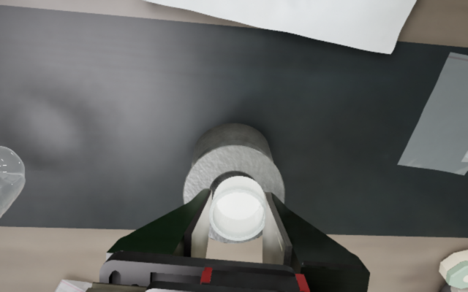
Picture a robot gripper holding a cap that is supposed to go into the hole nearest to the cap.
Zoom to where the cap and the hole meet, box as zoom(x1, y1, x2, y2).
zoom(170, 120, 290, 240)
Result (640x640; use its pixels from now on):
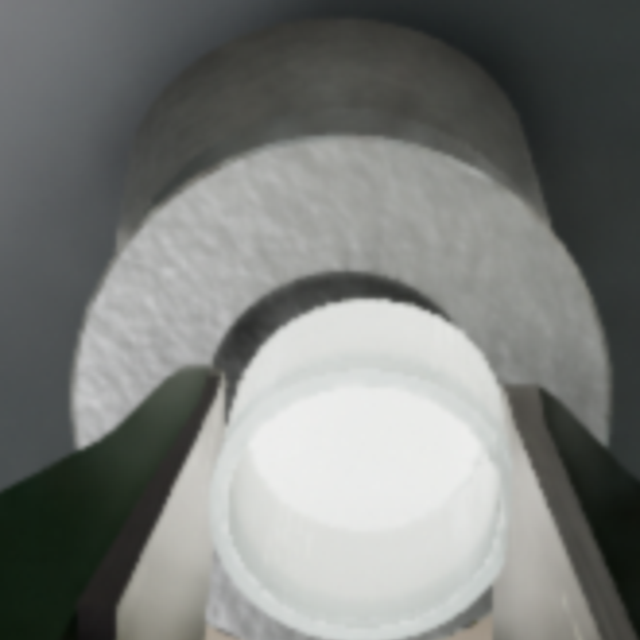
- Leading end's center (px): (367, 417)
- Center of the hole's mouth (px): (341, 404)
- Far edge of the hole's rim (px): (349, 537)
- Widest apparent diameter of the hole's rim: 277 px
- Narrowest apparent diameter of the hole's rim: 261 px
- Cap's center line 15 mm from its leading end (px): (365, 480)
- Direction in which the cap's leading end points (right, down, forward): [0.03, -0.27, 0.96]
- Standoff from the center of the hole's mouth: 3.5 mm
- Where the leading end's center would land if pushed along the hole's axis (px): (366, 408)
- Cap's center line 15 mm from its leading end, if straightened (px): (371, 461)
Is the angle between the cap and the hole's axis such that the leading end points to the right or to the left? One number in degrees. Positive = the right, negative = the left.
3
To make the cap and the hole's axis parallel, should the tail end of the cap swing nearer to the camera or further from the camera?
Nearer
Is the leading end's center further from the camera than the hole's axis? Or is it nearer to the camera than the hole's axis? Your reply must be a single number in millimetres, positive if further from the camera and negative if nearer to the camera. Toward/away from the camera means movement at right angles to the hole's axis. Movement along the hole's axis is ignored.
0.6
